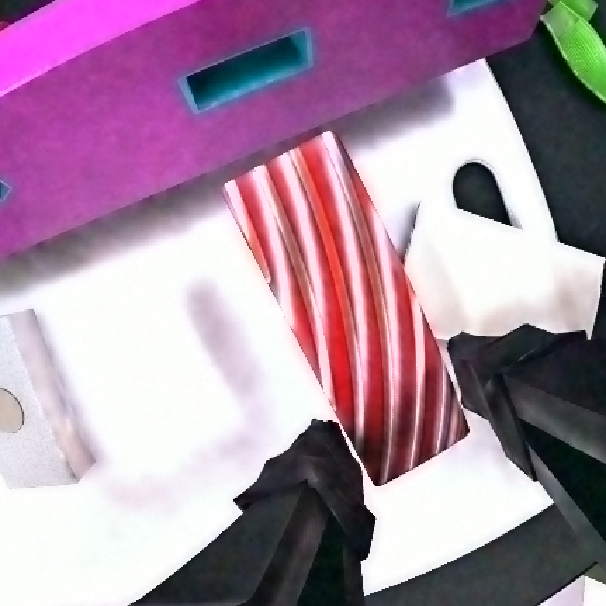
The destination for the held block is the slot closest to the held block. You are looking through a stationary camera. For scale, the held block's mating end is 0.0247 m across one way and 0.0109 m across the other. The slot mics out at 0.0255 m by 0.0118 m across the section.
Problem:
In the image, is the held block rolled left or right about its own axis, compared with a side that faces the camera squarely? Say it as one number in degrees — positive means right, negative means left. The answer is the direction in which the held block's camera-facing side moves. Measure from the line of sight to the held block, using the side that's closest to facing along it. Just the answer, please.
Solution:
+7

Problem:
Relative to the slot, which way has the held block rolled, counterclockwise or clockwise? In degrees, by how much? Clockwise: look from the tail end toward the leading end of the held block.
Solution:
1° clockwise

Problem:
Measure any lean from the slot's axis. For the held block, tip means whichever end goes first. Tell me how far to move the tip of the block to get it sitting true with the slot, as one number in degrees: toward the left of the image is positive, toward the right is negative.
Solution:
-2°

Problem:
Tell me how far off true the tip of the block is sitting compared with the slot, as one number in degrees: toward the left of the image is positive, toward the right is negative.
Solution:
2°

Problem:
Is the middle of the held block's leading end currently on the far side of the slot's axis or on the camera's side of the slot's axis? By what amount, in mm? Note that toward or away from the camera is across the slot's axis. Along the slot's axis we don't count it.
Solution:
7 mm to the far side

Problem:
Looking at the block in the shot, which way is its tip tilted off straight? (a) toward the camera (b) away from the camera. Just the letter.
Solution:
a

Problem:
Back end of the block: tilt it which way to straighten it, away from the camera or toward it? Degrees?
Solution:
Toward the camera, 23°

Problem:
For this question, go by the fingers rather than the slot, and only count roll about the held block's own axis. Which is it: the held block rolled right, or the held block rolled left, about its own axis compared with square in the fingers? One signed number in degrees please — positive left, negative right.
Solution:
-9
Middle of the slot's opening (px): x=249, y=71
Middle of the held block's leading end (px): x=275, y=159
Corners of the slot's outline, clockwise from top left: x=182, y=78, x=304, y=29, x=308, y=67, x=198, y=111
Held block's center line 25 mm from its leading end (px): x=332, y=271
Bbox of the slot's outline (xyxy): [182, 29, 308, 111]
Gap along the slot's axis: 17 mm
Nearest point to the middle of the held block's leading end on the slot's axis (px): x=282, y=136
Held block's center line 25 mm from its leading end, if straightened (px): x=327, y=275
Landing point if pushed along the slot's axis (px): x=245, y=97
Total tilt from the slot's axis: 23°
